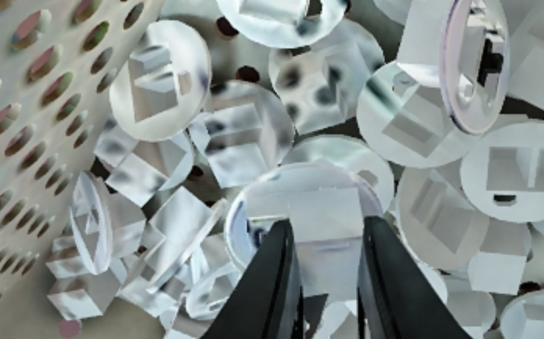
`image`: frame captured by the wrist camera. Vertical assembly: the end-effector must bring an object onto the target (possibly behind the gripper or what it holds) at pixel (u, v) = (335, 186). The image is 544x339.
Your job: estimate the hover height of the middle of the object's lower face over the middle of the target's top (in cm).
2.90 cm
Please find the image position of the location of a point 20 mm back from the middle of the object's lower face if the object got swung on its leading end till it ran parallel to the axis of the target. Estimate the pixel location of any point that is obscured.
(288, 303)
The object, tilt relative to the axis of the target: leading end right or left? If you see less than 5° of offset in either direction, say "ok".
left
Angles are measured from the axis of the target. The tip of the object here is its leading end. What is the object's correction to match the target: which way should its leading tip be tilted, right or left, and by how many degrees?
Right, 12 degrees
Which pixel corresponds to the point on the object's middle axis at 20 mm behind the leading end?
(311, 301)
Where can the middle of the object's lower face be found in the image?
(305, 220)
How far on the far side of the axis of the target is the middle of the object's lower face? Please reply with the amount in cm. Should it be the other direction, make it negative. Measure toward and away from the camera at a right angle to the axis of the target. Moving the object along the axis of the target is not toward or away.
-1.46
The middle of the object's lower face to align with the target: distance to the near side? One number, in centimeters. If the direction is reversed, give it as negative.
-1.46
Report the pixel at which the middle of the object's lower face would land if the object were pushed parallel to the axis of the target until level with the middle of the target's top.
(321, 141)
